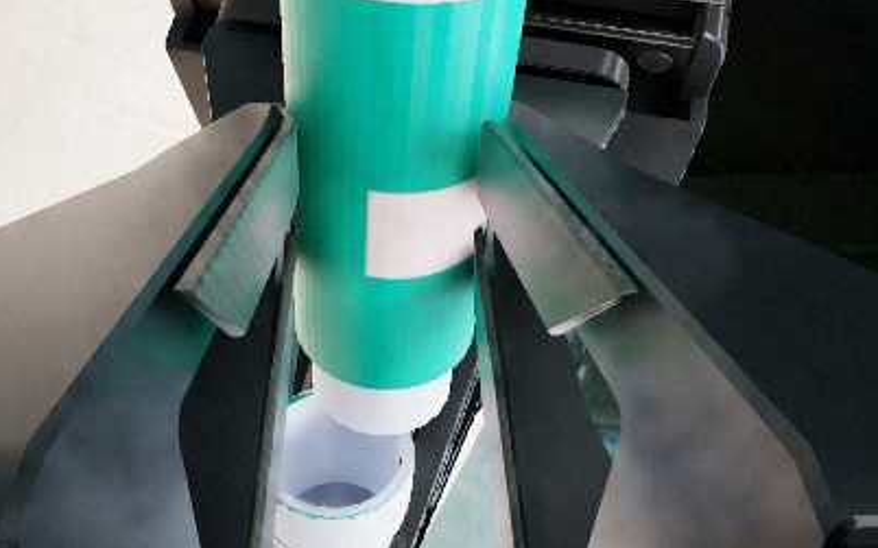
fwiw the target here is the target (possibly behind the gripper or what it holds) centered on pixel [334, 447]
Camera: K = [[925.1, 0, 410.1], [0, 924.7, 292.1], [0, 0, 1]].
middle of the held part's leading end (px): (381, 378)
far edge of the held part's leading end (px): (381, 327)
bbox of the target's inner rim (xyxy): [265, 391, 403, 508]
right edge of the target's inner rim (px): (403, 448)
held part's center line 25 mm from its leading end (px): (388, 253)
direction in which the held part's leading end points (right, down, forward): [-0.06, 0.70, 0.72]
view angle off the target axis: 34 deg
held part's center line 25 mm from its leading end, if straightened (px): (387, 255)
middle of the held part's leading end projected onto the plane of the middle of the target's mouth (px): (378, 437)
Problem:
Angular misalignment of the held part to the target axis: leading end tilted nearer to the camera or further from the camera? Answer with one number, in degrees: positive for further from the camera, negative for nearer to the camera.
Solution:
-1
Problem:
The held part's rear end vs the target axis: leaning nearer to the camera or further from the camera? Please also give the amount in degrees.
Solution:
further, 1 deg
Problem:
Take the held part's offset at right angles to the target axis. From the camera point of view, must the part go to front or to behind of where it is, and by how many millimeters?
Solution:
To front, 2 mm
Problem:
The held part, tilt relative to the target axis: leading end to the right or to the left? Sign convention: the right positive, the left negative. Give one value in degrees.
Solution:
0
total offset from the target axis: 7 mm
